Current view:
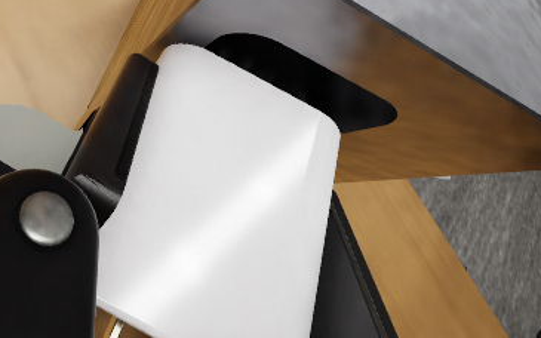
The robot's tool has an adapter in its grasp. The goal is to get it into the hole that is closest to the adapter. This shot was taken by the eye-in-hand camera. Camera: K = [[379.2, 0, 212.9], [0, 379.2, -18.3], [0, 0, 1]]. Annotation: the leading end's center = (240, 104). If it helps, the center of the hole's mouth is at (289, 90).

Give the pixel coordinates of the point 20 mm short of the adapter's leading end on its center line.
(207, 193)
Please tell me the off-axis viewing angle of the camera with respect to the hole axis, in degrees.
65.5
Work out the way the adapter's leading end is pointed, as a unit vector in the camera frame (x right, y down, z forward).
[0.36, -0.65, 0.66]
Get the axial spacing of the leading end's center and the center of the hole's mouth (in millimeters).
4
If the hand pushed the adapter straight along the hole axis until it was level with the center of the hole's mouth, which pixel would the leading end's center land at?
(244, 87)
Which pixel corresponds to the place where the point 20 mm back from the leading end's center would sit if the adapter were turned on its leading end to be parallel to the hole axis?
(217, 200)
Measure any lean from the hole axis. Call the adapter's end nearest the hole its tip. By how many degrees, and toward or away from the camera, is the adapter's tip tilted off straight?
6.6 degrees, away from the camera.
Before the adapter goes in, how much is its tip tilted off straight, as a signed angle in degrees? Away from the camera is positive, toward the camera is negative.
+6.6°
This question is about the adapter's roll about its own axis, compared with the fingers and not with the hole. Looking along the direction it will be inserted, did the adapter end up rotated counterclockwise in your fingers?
Yes
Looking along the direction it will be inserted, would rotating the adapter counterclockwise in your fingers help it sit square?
No
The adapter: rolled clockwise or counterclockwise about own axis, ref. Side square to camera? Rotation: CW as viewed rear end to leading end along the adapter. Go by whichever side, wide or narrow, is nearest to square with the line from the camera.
Clockwise
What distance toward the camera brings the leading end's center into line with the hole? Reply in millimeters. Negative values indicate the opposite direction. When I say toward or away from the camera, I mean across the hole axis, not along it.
4
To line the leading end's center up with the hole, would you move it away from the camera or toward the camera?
Toward
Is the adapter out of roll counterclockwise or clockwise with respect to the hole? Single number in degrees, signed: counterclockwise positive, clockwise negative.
11.3
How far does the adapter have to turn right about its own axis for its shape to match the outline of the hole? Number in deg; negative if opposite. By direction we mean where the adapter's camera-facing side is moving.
11.3
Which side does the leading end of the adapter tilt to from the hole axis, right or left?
Right
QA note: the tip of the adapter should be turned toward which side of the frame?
Left
